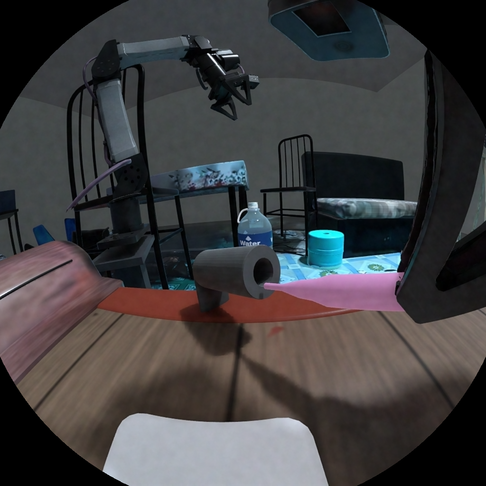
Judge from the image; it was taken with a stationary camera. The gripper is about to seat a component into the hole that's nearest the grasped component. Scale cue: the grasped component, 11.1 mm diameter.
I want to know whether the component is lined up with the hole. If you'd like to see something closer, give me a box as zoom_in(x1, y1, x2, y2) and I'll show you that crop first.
zoom_in(230, 230, 350, 350)
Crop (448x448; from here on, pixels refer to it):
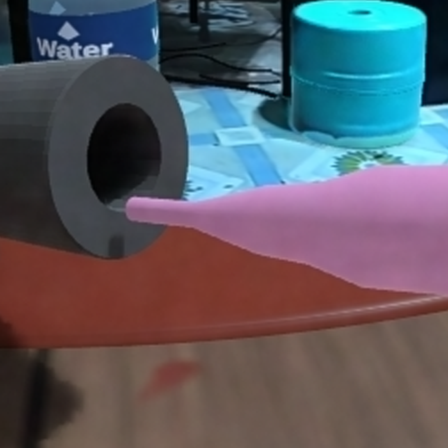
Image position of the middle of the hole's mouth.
(126, 157)
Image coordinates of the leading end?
(133, 208)
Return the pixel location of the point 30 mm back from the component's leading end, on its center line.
(374, 226)
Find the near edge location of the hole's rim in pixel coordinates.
(86, 152)
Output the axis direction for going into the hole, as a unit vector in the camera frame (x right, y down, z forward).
[-0.65, 0.08, 0.76]
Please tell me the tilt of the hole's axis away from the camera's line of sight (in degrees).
47 degrees
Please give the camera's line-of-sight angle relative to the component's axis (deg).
47 degrees
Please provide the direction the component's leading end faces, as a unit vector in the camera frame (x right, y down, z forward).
[-0.64, 0.09, 0.76]
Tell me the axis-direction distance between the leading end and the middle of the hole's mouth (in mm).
2.3 mm
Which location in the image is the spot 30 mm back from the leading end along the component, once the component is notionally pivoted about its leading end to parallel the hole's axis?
(375, 230)
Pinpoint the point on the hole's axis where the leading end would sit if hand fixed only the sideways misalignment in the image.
(140, 158)
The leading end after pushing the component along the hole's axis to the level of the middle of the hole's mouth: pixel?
(119, 207)
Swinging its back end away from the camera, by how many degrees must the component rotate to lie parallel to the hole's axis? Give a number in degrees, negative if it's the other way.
0
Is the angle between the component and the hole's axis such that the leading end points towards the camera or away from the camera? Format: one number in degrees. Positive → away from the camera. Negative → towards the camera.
0
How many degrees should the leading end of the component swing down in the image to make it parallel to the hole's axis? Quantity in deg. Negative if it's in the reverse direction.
-1
